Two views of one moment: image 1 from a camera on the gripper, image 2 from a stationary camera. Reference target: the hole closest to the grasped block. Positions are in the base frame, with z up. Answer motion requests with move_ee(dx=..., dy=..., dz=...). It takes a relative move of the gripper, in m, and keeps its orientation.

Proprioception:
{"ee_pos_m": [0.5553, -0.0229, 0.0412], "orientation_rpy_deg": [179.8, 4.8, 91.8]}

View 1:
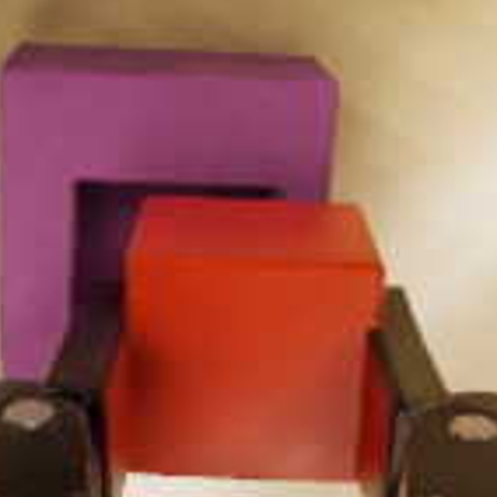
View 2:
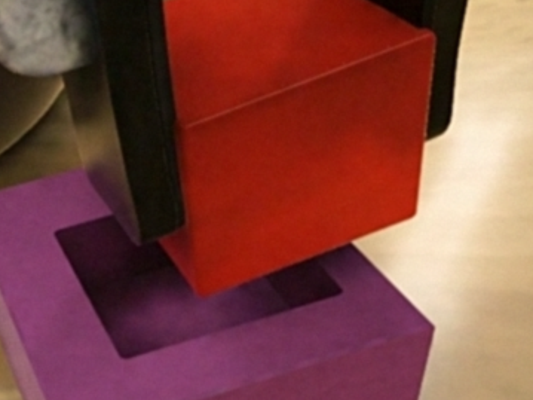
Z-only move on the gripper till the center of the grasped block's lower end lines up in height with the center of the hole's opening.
move_ee(dx=0.0000, dy=0.0000, dz=-0.0069)
